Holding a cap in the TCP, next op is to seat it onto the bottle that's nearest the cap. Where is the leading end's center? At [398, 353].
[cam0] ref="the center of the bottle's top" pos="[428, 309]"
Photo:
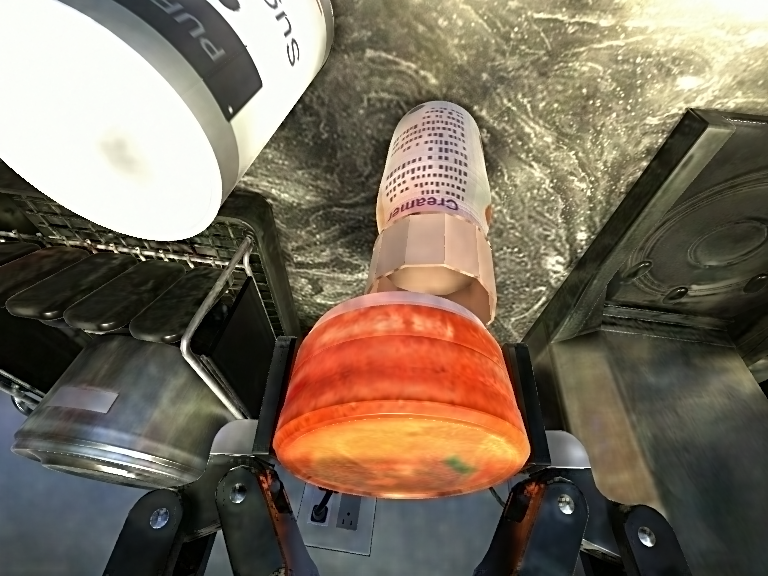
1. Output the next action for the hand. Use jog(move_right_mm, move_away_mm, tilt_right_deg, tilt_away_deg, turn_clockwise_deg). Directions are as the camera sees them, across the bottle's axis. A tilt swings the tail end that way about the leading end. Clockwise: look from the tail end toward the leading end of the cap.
jog(11.1, 23.1, -6, 4, 0)
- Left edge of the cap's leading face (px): [308, 352]
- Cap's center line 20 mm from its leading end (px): [398, 406]
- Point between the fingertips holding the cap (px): [399, 331]
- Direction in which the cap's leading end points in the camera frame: [0.03, -0.71, 0.71]
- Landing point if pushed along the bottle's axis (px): [406, 276]
